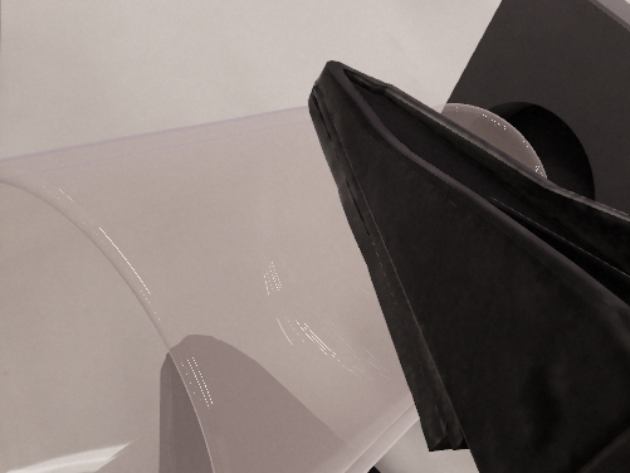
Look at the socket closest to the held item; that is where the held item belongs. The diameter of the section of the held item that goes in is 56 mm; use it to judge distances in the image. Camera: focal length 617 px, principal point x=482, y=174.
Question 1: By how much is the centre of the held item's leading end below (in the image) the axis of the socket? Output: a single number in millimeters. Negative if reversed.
0
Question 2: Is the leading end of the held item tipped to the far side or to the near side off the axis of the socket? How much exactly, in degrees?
11° to the far side
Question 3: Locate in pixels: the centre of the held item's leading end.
x=463, y=199
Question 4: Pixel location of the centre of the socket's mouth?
x=515, y=191
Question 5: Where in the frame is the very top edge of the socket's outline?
x=502, y=103
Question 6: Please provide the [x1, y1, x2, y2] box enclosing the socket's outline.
[449, 101, 594, 281]
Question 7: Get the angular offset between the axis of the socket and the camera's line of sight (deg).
37
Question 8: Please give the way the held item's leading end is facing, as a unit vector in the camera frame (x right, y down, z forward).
[0.45, -0.22, 0.87]
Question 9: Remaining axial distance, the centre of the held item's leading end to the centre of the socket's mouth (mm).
26 mm
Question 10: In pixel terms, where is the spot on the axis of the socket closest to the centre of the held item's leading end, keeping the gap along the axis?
x=462, y=199
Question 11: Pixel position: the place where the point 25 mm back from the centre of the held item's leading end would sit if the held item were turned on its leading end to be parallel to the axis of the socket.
x=399, y=209
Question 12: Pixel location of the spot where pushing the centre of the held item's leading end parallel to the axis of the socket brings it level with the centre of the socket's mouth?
x=516, y=191
